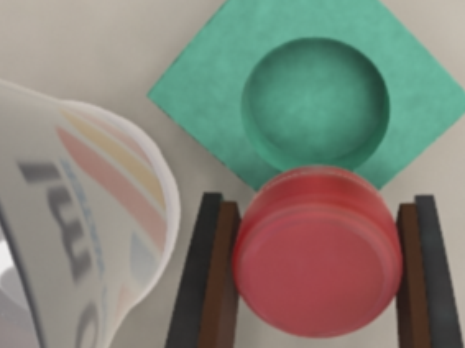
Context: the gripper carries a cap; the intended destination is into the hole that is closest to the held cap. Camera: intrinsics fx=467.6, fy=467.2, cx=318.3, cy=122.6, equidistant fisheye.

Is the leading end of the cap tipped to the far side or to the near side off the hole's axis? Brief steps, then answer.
If it were straight, the cap would be seen about 33° from end-on
It's seen about 29° from end-on
Its back end leans 33 - 29 = 4° to the near side, so its leading end points to the far side
=> Far side
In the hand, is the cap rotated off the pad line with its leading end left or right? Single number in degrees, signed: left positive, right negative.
0
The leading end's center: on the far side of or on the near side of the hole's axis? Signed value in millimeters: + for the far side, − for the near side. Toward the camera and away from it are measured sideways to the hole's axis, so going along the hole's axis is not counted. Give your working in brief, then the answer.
Leading end at (318, 233), hole at (315, 111)
Gap along the axis ≈ 14.2 mm
Pushed straight in, it lands at (319, 201)
Its miss has a component of 89.3 px to the far side
Scale that way ≈ 3.97 px/mm
Offset = 89.3 / 3.97 = 22.5 mm
=> +22.5
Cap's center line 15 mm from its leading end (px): (316, 272)
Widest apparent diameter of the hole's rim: 149 px
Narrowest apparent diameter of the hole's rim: 141 px
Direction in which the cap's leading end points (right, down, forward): [0.02, -0.26, 0.97]
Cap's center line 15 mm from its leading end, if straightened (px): (316, 277)
